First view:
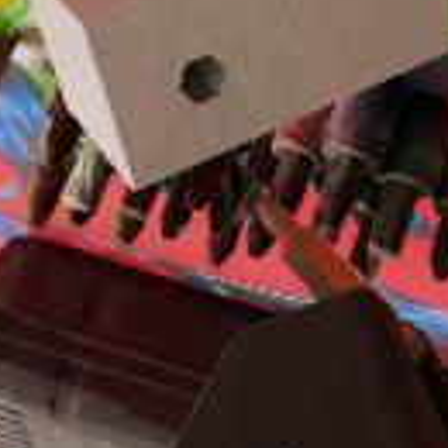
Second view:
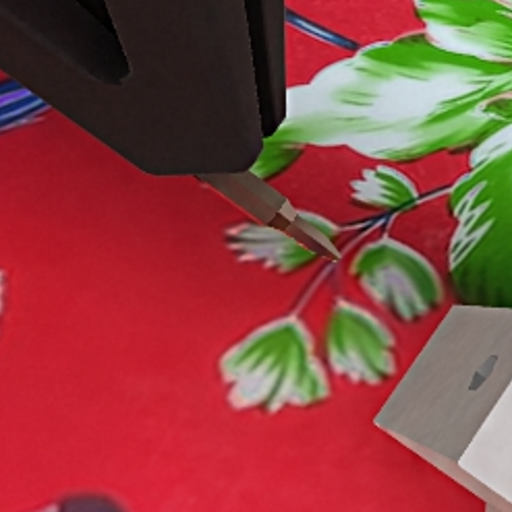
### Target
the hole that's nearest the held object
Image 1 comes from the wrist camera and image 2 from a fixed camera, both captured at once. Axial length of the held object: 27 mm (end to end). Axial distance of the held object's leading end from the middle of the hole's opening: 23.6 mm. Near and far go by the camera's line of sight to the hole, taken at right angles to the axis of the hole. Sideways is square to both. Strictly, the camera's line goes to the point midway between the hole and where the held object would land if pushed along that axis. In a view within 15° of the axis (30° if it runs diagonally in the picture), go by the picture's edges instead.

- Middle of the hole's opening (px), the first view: (202, 79)
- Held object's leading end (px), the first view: (261, 202)
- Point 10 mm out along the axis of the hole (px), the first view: (242, 120)
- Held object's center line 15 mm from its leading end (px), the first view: (335, 283)
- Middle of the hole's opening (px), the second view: (483, 372)
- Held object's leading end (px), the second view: (339, 259)
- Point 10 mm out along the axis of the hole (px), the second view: (420, 326)
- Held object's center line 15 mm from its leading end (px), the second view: (231, 180)
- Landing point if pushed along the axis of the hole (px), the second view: (495, 374)
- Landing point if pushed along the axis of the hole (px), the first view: (164, 97)
